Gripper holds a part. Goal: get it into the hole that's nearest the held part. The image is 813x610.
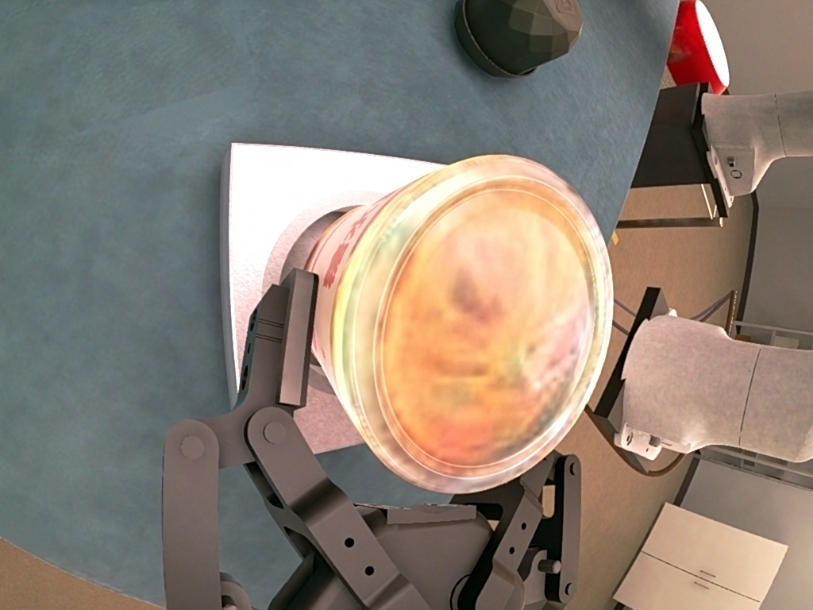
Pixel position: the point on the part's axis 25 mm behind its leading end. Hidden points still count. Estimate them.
(425, 308)
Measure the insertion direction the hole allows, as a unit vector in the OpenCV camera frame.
[-0.53, -0.10, 0.84]
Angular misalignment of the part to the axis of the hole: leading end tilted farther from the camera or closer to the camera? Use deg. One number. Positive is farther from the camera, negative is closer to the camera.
3
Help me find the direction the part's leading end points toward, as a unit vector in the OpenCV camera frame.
[-0.48, -0.15, 0.87]
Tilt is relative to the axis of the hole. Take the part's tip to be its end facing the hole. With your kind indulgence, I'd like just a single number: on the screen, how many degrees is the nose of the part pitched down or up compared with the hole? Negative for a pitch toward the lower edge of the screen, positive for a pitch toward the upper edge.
+3°
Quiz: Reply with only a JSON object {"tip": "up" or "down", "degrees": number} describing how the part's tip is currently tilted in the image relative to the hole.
{"tip": "up", "degrees": 3}
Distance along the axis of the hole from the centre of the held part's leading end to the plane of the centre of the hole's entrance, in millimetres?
36.8 mm
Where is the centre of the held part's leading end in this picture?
(392, 298)
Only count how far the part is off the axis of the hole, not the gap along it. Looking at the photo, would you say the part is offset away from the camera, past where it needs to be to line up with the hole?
No
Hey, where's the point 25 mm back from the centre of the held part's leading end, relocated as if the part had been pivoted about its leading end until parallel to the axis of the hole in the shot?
(430, 304)
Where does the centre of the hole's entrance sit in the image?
(365, 295)
